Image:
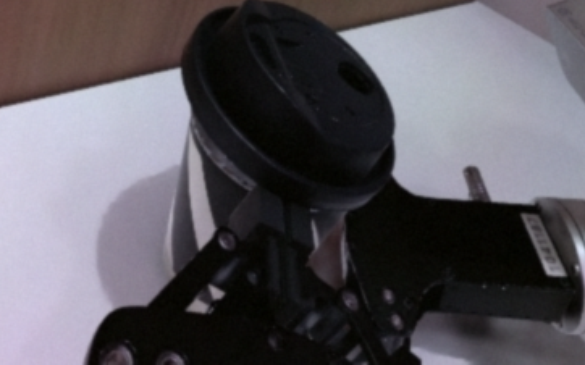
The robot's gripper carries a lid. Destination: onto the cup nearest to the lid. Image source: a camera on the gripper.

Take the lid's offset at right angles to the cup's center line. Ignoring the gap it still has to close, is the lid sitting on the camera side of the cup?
Yes
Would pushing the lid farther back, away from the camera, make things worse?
No
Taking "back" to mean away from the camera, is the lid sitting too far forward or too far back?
too far forward
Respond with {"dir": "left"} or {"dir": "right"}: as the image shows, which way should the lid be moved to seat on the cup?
{"dir": "right"}
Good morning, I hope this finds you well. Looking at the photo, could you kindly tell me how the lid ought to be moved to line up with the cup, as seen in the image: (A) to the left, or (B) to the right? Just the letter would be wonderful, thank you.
B
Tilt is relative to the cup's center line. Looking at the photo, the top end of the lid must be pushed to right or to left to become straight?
left
